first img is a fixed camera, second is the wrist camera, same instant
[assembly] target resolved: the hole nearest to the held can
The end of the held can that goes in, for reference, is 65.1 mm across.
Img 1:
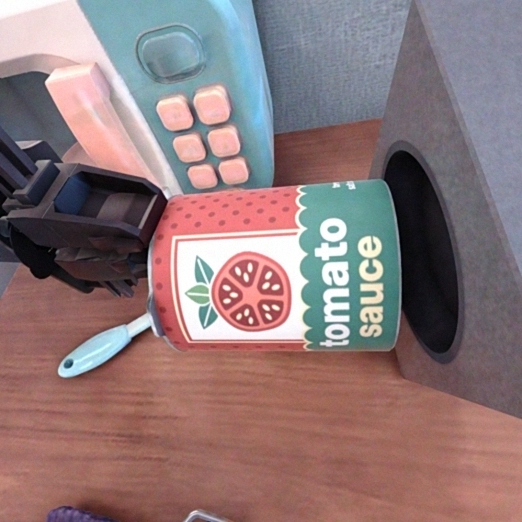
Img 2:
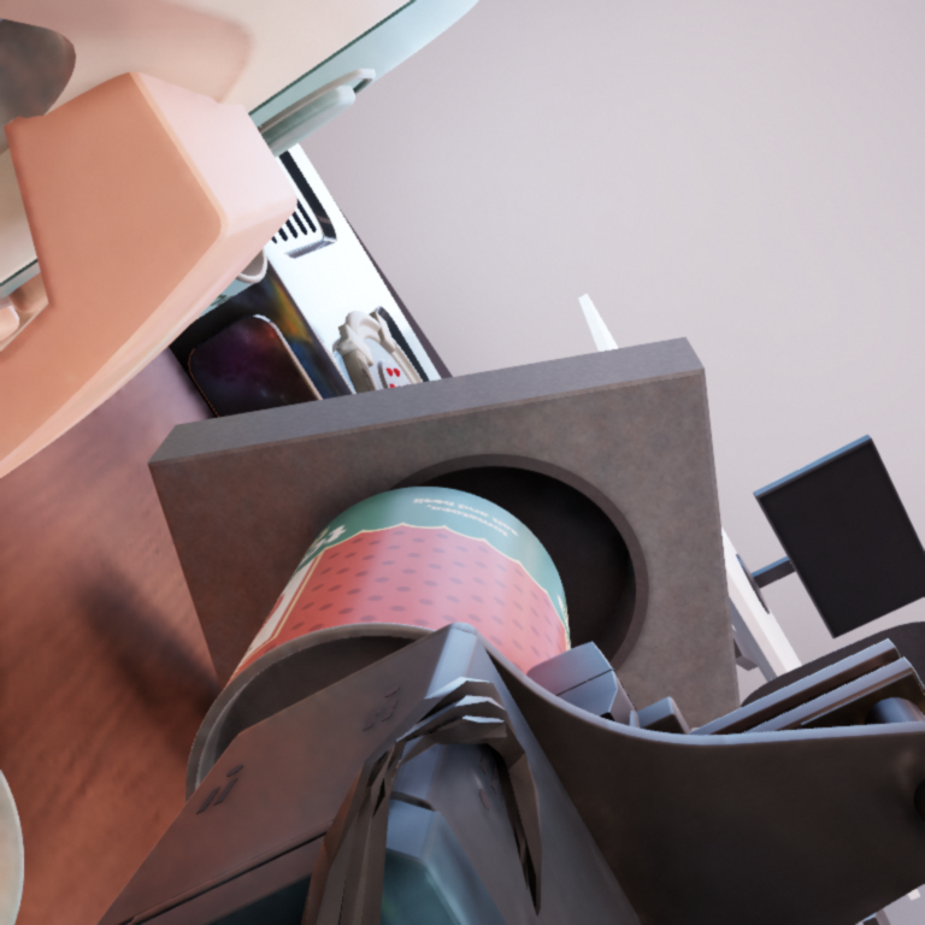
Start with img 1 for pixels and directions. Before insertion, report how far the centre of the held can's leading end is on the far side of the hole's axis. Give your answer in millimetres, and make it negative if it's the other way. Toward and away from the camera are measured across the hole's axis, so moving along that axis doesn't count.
15
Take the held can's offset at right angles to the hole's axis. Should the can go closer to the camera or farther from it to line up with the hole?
Closer
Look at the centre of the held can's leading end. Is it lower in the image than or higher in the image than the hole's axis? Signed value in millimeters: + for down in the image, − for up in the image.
3
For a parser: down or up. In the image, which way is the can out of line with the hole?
down
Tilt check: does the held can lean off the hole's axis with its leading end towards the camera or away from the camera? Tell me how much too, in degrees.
Towards, 2 deg
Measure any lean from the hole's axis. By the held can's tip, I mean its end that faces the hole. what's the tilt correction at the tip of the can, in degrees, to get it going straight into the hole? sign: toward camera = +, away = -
-2°
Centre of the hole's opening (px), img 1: (411, 251)
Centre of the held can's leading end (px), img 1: (383, 264)
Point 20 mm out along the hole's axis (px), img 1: (352, 262)
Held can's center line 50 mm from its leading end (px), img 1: (257, 269)
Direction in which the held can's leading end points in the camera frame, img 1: [0.98, -0.04, -0.18]
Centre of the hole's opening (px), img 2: (493, 596)
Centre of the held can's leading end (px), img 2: (428, 618)
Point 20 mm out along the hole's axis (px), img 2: (493, 641)
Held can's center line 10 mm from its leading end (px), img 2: (424, 635)
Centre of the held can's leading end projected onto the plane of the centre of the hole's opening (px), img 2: (429, 603)
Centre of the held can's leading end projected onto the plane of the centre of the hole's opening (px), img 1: (401, 261)
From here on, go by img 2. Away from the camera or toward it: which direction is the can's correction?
Toward the camera.
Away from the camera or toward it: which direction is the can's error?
Away from the camera.
